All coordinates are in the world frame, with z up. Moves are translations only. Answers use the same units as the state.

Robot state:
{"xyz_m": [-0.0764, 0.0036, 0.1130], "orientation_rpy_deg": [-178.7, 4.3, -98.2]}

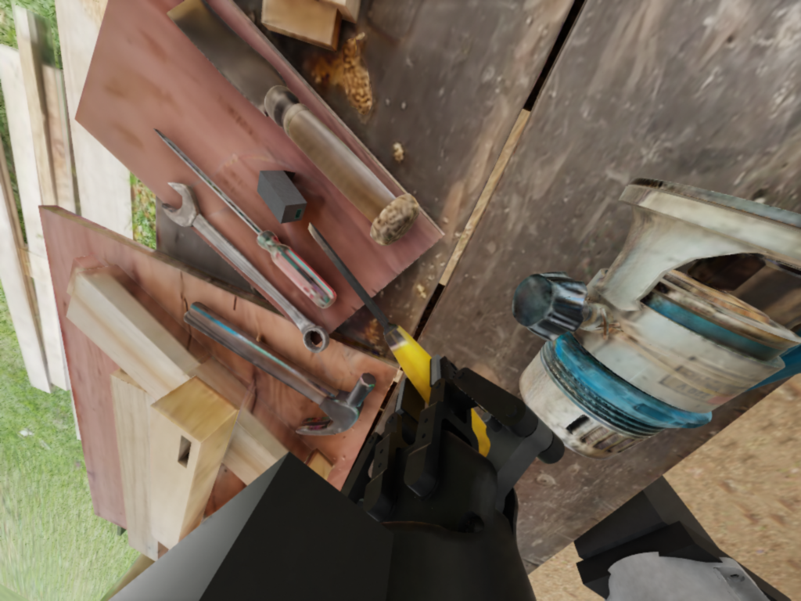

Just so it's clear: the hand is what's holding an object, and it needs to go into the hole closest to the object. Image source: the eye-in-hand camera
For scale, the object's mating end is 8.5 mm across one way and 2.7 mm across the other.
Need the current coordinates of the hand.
[-0.0764, 0.0036, 0.1130]
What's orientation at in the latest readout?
[-178.7, 4.3, -98.2]
